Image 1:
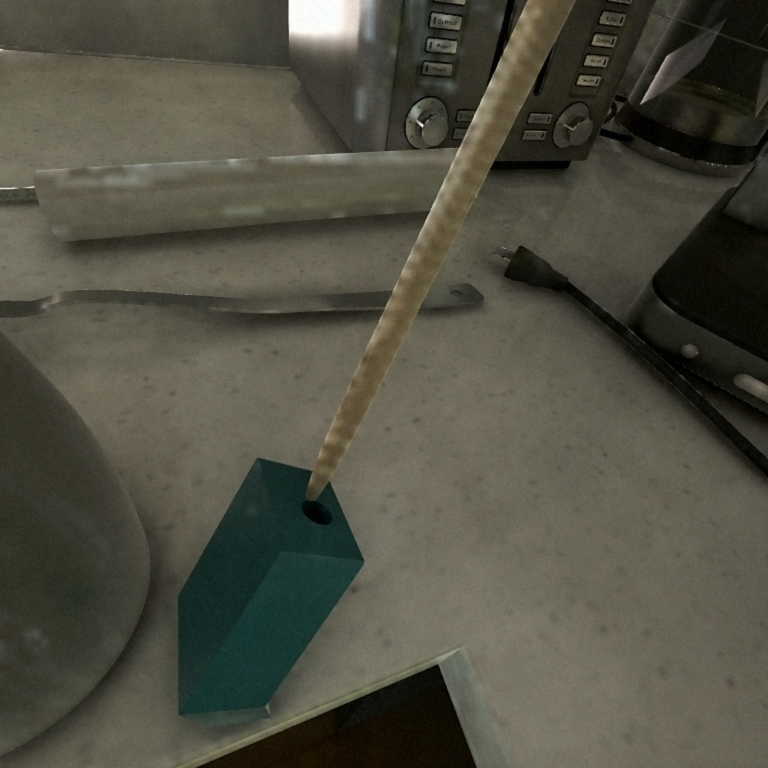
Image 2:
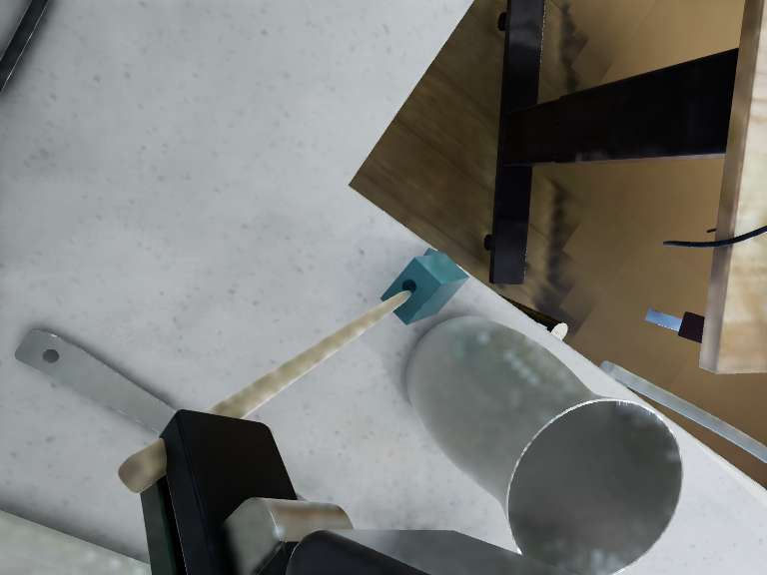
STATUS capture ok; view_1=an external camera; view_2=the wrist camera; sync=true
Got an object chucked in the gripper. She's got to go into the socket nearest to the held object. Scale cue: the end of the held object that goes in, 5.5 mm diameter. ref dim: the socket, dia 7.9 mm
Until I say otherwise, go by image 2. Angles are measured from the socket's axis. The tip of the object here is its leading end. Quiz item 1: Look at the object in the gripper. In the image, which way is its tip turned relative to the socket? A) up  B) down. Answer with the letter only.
A
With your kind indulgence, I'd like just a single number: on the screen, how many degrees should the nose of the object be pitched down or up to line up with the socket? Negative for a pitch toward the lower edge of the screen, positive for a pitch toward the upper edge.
-5°
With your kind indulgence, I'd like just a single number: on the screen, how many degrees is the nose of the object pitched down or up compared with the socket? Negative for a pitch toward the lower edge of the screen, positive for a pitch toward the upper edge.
+5°
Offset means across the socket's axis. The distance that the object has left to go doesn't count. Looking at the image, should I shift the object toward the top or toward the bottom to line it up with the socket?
Shift it toward the top of the image.
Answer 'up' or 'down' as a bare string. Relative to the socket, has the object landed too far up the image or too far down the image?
down
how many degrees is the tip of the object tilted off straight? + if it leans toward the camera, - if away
-9°
